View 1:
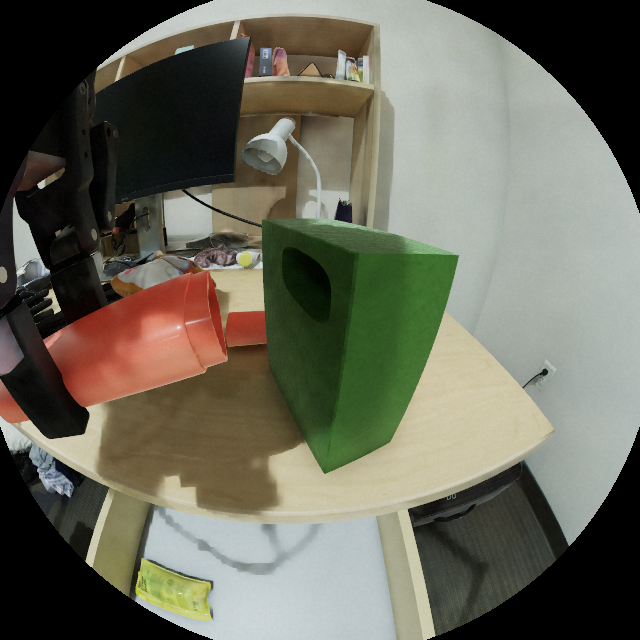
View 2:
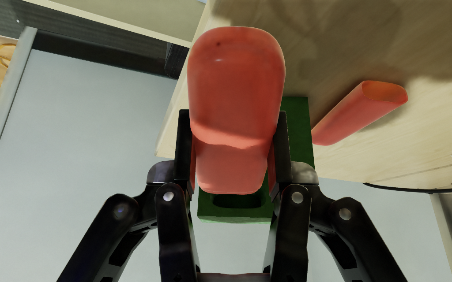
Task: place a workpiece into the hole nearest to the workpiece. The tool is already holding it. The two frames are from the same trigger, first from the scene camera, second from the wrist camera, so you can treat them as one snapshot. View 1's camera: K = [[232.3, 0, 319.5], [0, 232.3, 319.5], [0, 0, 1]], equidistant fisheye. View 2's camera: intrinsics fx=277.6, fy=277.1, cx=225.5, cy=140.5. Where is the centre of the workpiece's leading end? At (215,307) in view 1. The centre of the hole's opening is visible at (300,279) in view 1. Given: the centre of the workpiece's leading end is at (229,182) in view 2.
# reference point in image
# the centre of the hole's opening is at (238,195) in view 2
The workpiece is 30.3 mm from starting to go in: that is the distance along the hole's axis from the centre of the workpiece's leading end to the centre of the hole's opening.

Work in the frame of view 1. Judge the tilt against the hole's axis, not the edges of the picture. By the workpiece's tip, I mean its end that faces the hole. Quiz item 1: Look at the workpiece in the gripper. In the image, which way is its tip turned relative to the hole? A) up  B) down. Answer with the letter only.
A
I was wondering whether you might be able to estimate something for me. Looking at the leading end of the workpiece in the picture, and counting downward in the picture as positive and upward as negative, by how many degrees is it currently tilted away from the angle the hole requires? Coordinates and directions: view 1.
-7.8°
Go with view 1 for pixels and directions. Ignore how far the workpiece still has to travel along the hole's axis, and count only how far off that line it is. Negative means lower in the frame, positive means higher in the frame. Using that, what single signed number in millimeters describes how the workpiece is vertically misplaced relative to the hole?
-4.9 mm
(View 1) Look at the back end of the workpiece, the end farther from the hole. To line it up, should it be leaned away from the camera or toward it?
Toward it
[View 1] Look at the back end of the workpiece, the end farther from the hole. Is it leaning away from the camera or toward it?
Away
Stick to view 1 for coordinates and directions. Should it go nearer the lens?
No
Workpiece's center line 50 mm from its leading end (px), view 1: (88,354)
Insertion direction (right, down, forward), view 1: [0.89, -0.17, 0.41]
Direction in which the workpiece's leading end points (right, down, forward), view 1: [0.90, -0.30, 0.32]
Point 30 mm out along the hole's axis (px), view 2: (239,185)
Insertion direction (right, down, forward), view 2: [0.01, 0.39, 0.92]
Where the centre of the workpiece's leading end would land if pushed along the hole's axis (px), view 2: (229,191)
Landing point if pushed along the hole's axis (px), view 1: (308,293)
